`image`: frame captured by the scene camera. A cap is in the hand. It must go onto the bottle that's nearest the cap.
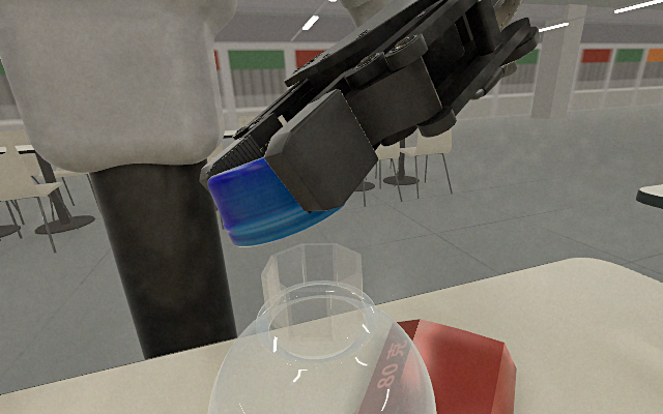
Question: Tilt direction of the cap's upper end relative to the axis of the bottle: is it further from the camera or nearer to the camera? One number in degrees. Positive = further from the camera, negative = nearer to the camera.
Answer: 6
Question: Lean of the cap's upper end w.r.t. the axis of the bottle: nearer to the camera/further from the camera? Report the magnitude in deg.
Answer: Further, 6 deg
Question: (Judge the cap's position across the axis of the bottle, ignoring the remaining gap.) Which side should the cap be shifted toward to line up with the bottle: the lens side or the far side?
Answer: the lens side
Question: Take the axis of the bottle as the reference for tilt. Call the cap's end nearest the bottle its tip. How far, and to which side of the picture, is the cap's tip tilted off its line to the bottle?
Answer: 16° to the right
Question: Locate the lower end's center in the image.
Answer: (290, 218)
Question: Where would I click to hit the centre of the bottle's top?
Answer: (313, 263)
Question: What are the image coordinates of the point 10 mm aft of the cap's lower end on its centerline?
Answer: (276, 183)
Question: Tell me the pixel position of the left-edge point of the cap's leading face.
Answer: (233, 240)
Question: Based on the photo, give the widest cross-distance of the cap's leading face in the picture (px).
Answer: 123 px
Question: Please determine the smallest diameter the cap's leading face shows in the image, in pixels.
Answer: 27 px
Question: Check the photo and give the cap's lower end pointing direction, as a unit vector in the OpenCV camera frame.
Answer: [0.33, 0.91, 0.23]
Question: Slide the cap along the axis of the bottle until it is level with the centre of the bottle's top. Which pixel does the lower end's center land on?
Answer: (294, 254)
